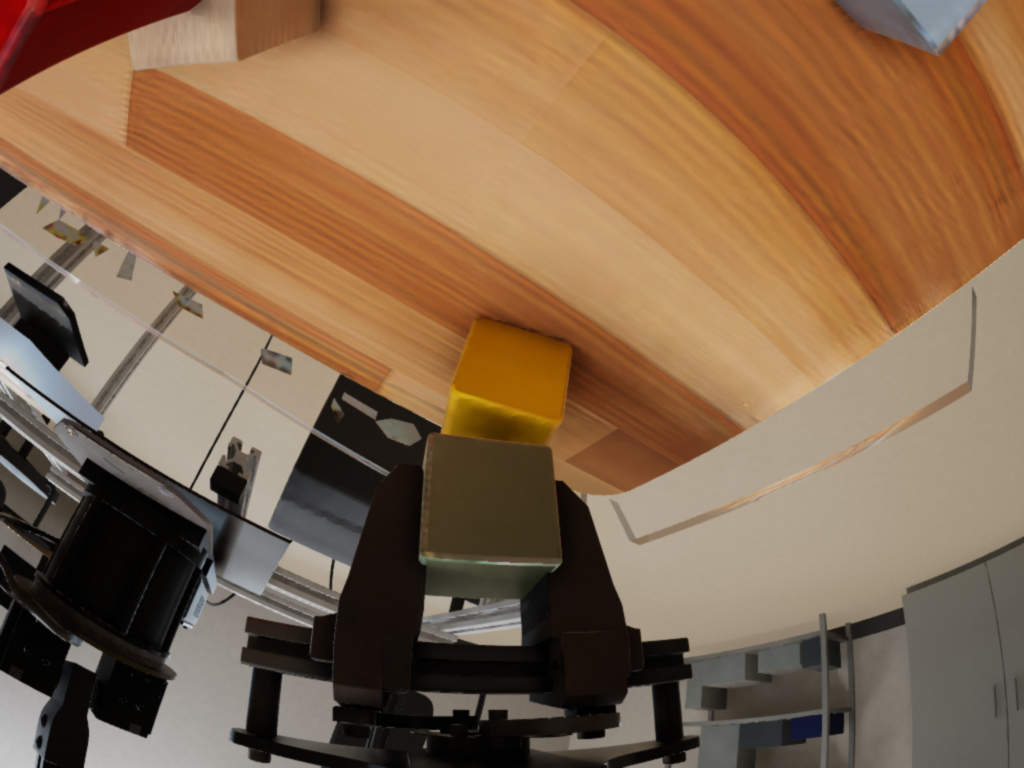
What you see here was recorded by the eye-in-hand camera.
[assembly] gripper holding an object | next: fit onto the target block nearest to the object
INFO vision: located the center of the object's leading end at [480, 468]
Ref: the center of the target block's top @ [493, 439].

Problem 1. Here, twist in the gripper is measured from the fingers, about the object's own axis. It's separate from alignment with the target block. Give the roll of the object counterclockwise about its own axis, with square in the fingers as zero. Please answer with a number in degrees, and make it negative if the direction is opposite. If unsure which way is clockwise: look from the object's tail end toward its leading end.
-1

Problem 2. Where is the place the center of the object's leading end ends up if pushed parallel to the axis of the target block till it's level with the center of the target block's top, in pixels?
[487, 437]

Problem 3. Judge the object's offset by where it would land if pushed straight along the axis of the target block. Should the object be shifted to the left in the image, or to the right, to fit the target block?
It should be shifted to the right.

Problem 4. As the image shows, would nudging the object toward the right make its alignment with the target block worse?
No

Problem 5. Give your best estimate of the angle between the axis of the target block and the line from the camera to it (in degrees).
57°

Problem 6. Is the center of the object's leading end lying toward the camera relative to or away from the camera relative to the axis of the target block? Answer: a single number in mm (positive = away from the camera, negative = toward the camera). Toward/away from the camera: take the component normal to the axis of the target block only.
0

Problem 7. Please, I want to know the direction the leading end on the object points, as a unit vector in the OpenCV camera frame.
[-0.04, -0.76, 0.65]

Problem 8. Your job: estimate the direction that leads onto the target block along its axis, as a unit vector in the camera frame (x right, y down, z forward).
[0.17, -0.74, 0.65]

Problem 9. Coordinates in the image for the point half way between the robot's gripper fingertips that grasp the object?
[479, 496]

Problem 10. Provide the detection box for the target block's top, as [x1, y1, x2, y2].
[437, 391, 561, 478]

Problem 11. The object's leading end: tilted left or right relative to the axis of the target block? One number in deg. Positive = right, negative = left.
-12

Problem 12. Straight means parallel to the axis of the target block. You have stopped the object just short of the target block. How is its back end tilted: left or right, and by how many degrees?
Right, 12°

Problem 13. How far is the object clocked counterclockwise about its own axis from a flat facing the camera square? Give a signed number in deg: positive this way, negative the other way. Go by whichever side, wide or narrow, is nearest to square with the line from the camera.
-10
